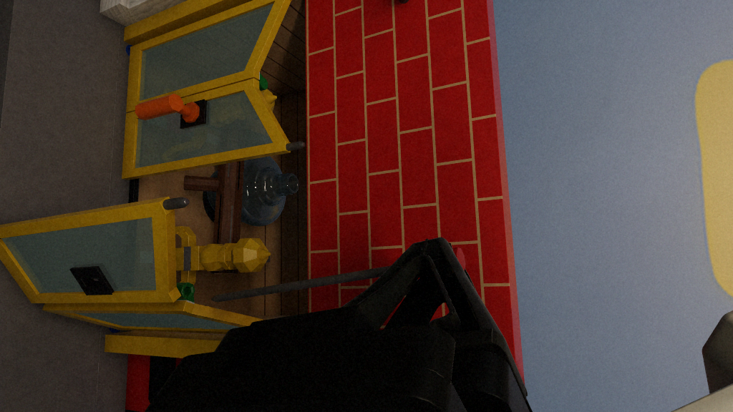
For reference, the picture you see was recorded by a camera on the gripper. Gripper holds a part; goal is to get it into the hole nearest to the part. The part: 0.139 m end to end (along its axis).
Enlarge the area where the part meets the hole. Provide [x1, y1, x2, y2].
[170, 250, 270, 350]
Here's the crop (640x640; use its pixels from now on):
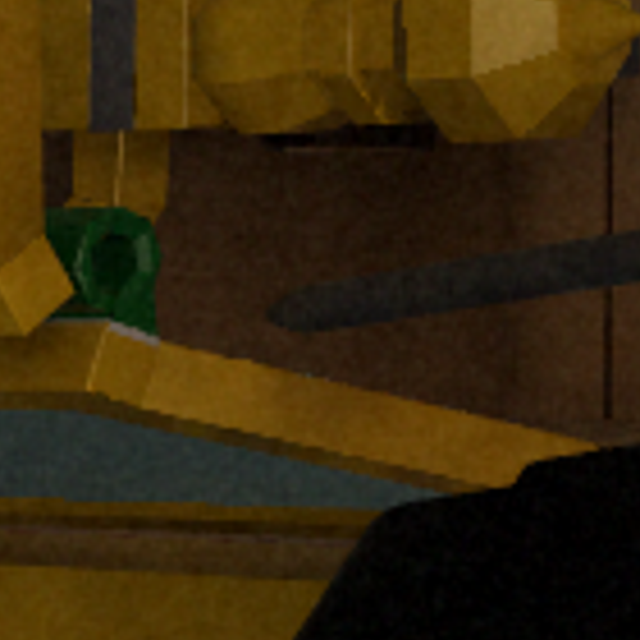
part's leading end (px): (272, 314)
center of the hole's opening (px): (120, 261)
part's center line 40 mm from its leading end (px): (631, 256)
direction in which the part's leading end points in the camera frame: [-0.86, 0.21, 0.47]
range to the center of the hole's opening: 26.3 cm
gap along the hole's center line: 15.7 mm
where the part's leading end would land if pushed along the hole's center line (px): (138, 315)
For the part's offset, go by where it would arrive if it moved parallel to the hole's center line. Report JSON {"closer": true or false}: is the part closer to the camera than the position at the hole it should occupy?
{"closer": false}
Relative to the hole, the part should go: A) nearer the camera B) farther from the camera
A
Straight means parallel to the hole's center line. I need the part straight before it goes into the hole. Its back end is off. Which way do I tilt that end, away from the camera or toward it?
Away from the camera.
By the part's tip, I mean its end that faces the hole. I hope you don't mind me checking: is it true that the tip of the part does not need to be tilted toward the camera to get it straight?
No
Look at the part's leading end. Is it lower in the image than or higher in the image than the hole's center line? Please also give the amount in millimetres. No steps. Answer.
lower, 4.6 mm
